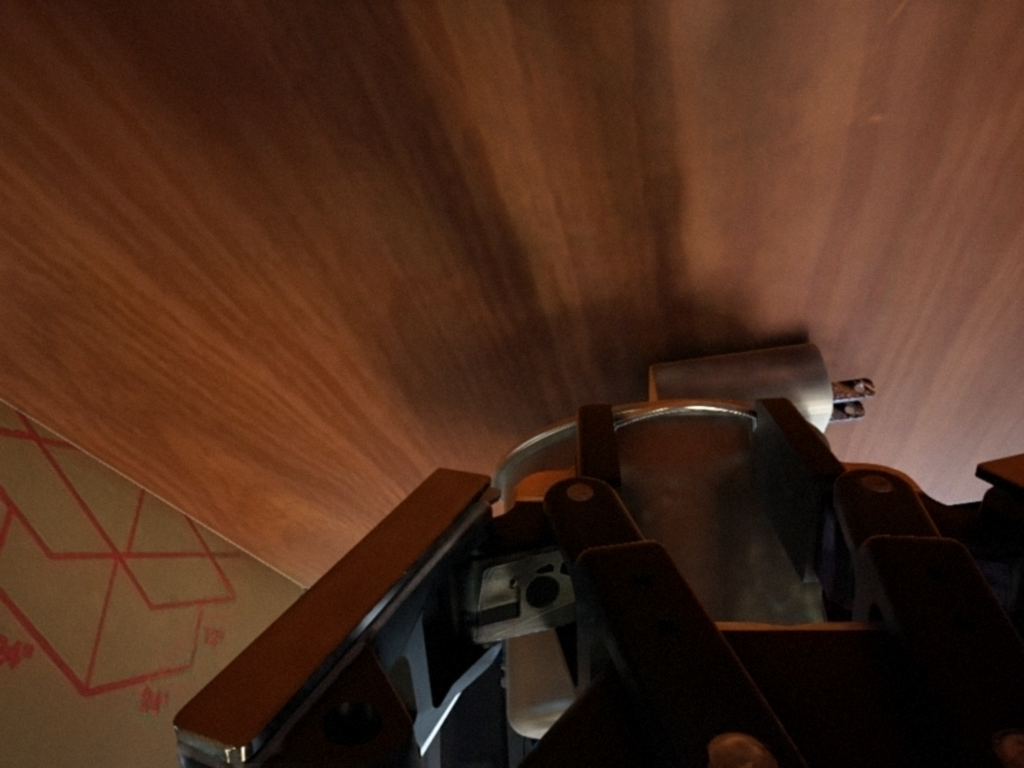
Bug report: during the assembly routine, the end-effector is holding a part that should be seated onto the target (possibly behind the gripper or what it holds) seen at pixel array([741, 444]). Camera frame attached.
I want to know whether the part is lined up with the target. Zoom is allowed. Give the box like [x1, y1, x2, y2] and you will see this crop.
[420, 170, 990, 740]
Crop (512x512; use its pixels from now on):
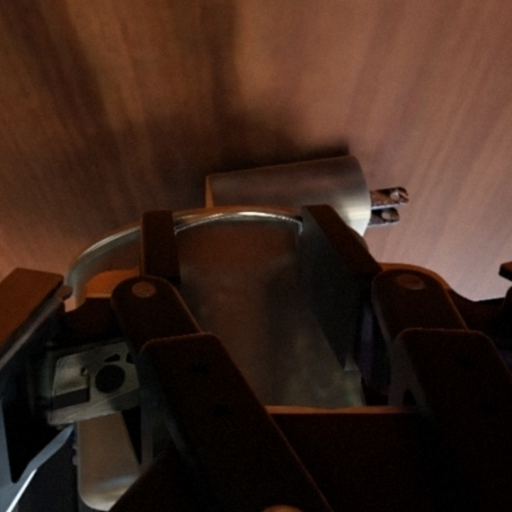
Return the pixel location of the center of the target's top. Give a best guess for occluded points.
(289, 246)
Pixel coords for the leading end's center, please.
(211, 272)
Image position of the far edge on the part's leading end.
(228, 317)
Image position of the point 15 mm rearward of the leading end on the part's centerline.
(216, 317)
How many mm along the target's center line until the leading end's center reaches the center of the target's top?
6 mm
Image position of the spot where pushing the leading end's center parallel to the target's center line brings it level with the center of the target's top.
(208, 256)
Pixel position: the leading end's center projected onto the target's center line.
(293, 262)
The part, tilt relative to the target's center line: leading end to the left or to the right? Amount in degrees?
right, 3.7 degrees
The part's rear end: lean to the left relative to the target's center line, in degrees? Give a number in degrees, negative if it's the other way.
3.7
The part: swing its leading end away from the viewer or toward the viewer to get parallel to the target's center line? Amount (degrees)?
away, 2.8 degrees
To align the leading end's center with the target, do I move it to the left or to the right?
right
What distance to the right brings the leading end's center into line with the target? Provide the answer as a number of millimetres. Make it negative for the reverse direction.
26
